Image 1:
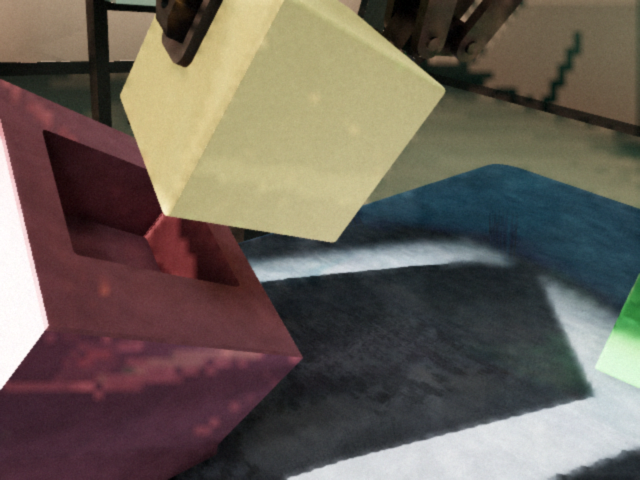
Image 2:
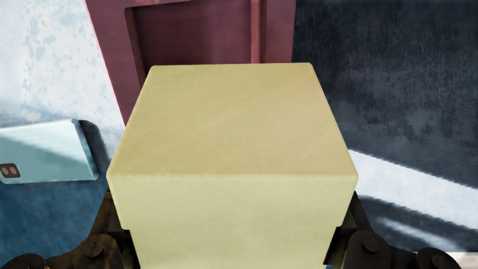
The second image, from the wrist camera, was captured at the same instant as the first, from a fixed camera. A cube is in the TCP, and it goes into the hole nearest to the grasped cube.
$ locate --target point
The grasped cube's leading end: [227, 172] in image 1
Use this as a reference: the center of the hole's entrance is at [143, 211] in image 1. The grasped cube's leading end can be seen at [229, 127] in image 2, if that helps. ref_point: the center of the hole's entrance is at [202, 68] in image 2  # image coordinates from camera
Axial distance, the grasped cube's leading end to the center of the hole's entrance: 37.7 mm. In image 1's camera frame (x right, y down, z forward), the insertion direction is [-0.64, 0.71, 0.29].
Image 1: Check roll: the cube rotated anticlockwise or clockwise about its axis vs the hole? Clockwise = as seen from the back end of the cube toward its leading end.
clockwise

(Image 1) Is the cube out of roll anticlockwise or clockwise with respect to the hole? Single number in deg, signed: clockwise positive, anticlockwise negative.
3

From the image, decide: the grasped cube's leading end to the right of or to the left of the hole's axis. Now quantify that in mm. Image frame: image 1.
right, 16 mm

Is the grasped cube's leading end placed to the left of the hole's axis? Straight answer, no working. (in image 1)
no

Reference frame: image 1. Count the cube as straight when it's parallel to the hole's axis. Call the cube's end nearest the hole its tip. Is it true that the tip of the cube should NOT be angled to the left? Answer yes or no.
no

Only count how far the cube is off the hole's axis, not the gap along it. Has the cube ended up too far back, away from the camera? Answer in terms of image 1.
No

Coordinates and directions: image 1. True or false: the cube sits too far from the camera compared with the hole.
False

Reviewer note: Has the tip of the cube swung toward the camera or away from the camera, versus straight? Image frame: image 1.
The tip has swung 6° away from the camera.

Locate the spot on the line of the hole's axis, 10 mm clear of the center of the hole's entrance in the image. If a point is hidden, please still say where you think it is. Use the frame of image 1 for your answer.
[156, 193]

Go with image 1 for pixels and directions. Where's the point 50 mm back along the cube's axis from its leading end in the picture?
[294, 57]

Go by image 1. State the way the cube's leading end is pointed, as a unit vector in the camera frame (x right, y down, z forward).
[-0.53, 0.74, 0.41]

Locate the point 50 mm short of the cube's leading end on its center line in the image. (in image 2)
[232, 204]

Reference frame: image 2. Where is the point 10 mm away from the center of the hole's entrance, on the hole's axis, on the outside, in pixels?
[204, 76]

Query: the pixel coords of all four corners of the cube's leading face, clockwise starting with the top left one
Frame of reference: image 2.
[146, 62], [311, 61], [292, 176], [166, 178]

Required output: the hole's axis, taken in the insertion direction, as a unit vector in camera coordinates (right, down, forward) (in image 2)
[-0.21, -0.60, 0.77]

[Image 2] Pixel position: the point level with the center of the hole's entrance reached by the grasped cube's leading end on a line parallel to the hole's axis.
[218, 91]

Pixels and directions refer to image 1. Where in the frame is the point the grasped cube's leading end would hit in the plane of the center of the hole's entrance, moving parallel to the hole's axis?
[171, 242]
